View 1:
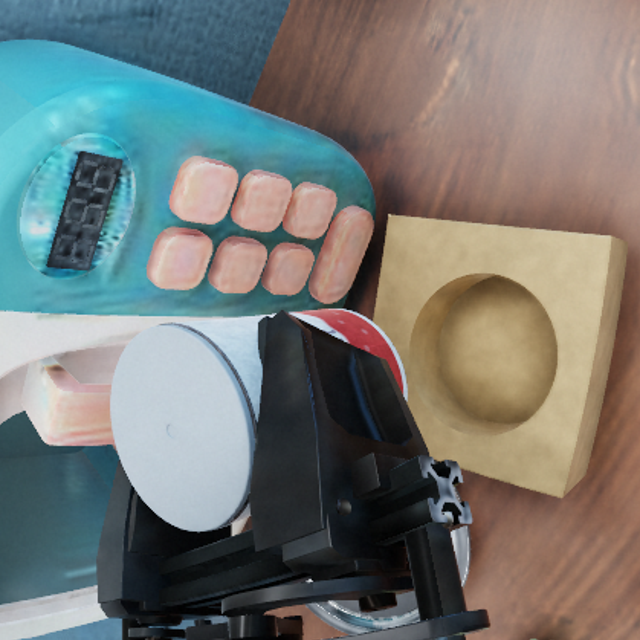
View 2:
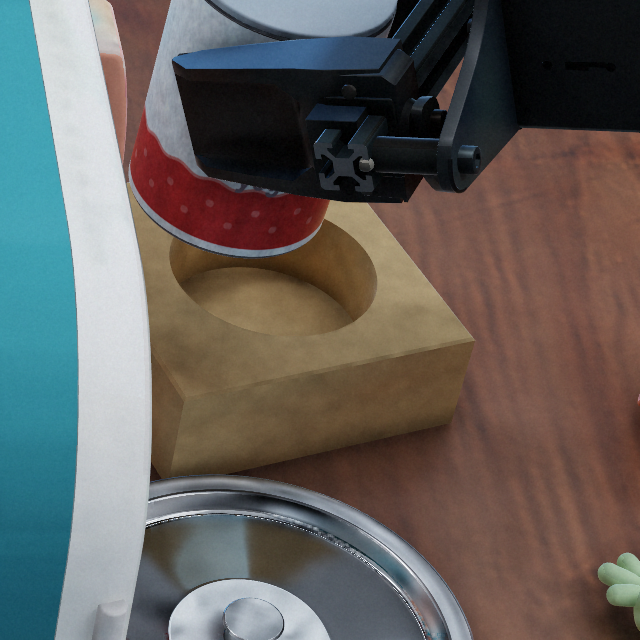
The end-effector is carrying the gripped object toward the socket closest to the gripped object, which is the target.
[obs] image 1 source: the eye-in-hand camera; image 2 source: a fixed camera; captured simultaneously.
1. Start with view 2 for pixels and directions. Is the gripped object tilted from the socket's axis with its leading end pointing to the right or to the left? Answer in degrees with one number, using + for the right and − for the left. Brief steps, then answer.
Leading end at (226, 193)
30 mm back along its center line: (258, 85)
If it were straight, that would be at (248, 81)
The difference has a component of 11.2 px to the right
At about 4.73 px/mm, that's 11.2 / 4.73 = 2.4 mm
Its rear end leans asin(2.4 / 30) = 5° that way, so its leading end points to the left
Final answer: -5

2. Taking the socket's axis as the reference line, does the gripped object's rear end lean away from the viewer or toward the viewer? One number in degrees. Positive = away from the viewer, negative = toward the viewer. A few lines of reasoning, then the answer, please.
Leading end at (226, 193)
30 mm back along its center line: (258, 85)
If it were straight, that would be at (248, 81)
The difference has a component of 1.6 px toward the viewer
At about 2.64 px/mm, that's 1.6 / 2.64 = 0.6 mm
Its rear end leans asin(0.6 / 30) = 1° that way, so its leading end points away from the viewer
Final answer: -1

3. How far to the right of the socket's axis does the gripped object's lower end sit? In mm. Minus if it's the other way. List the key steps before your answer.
Leading end at (226, 193), socket at (273, 267)
Gap along the axis ≈ 35.2 mm
Pushed straight in, it lands at (202, 315)
Its miss has a component of 60.5 px to the left
Scale that way ≈ 4.32 px/mm
Offset = 60.5 / 4.32 = 14.0 mm
Final answer: -14.0

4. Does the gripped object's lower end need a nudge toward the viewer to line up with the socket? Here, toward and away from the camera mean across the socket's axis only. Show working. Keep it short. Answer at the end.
View 2: leading end at (226, 193), socket at (273, 267)
View 1: leading end at (339, 386), socket at (479, 355)
Let g be the gap along the axis, d the offset away from view 2's camera, and s the offset to the right in view 2
s ≈ -14.0 mm
In view 2 it looks 13.5 mm out along the axis: 0.79 g + 0.61 d + 0.01 s = 13.5
In view 1 it looks 39.2 mm out along the axis: 0.42 g - 0.75 d - 0.51 s = 39.2
Solving: g = 35.1 mm, d = -23.1 mm
Final answer: no
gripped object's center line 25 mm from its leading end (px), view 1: (280, 403)
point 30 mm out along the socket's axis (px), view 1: (431, 365)
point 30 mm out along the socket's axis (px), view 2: (296, 165)
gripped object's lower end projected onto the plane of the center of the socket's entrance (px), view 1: (405, 374)

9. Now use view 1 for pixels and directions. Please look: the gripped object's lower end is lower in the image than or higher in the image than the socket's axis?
lower

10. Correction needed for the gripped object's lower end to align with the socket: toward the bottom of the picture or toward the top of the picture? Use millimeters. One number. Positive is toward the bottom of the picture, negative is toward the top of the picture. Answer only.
-1.2

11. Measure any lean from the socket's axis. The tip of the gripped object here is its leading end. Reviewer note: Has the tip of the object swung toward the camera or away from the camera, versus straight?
The tip has swung 2° away from the camera.
